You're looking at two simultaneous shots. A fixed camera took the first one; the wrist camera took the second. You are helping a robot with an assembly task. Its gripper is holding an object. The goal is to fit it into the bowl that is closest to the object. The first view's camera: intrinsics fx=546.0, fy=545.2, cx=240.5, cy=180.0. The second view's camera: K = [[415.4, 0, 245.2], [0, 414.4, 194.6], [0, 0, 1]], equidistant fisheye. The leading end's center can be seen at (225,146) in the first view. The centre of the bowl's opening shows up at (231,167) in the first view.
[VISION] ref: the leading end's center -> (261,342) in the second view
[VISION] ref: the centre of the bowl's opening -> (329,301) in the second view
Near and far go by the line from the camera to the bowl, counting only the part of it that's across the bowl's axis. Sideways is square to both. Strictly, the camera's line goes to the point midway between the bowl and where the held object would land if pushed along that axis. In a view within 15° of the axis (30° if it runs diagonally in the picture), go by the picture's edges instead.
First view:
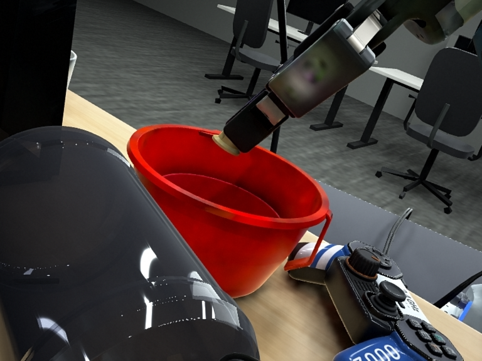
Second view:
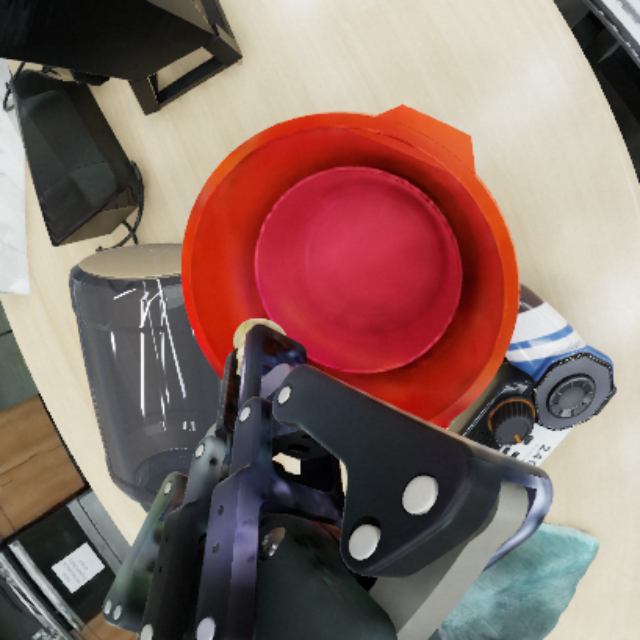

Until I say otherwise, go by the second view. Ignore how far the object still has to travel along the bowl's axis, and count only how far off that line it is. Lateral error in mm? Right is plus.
-7 mm

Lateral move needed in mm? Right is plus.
7 mm

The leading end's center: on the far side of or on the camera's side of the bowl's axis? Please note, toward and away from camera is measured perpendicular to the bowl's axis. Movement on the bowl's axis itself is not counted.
Far side
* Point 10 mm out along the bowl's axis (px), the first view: (236,154)
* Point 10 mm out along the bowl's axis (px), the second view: (321,310)
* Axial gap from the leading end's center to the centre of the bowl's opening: 20 mm
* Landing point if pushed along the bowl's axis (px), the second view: (283,322)
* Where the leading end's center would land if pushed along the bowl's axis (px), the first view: (215,173)

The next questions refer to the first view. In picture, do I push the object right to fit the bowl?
Yes
